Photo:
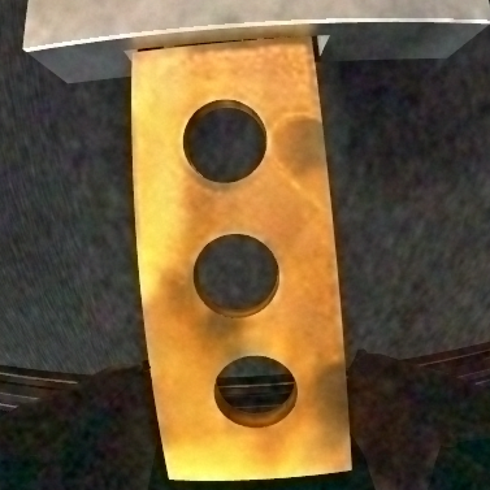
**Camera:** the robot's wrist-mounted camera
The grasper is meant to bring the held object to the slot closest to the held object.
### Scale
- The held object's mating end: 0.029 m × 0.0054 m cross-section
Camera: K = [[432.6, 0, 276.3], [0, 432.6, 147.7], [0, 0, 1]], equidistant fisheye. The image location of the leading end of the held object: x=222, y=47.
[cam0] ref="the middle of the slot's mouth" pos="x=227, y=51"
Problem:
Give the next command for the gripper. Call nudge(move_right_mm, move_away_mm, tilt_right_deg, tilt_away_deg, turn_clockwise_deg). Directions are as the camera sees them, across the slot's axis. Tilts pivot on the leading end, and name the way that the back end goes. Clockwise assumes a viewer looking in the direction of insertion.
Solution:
nudge(0.8, 2.9, 0, 0, 1)
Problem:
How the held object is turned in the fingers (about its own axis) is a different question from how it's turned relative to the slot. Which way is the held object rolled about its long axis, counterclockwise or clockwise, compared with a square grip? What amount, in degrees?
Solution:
counterclockwise, 1°
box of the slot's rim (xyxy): [123, 35, 329, 69]
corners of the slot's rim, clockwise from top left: x=123, y=50, x=329, y=35, x=320, y=55, x=137, y=69
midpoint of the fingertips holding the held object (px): x=251, y=396
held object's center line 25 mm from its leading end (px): x=232, y=204
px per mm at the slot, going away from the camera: 2.2
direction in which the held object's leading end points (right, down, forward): [-0.08, -0.99, 0.14]
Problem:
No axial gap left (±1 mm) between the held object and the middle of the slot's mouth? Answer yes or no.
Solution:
yes
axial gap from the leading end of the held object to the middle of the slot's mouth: 0.3 mm
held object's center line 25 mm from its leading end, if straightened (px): x=232, y=204
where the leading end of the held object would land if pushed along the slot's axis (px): x=221, y=45
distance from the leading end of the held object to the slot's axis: 3.0 mm
